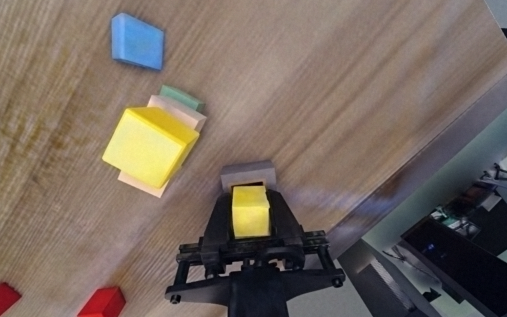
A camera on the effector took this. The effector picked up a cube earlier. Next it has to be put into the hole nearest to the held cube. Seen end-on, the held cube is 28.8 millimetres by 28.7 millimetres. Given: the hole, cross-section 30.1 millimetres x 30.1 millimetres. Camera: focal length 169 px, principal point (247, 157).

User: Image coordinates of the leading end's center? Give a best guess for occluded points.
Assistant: (249, 198)
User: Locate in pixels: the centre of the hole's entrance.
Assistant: (248, 197)
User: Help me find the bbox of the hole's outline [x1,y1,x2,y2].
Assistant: [230, 181, 266, 213]
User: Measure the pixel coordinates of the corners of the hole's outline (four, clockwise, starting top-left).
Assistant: (230, 185), (262, 181), (266, 209), (235, 213)
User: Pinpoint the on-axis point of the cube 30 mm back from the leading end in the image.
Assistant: (251, 221)
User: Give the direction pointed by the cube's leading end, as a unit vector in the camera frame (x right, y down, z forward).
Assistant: [-0.04, -0.37, 0.93]
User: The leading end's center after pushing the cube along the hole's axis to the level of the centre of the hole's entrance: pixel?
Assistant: (249, 198)
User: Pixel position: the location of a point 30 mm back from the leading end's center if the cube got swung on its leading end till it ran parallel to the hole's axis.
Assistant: (251, 219)
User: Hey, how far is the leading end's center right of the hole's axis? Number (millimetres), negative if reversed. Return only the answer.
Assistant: 0.2
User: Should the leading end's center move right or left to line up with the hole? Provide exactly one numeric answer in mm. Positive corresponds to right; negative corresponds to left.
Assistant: -0.2
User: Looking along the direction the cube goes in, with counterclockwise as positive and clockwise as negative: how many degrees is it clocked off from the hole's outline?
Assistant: -7°
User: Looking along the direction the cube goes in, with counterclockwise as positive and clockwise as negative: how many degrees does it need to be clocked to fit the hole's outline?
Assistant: 7°
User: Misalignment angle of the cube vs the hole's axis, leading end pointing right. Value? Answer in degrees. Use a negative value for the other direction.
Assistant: 1
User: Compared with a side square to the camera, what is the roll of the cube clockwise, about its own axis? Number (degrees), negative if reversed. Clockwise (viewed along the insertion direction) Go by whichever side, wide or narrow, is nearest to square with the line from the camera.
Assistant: 3
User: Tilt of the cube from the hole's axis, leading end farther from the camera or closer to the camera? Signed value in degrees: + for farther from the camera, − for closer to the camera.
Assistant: -4
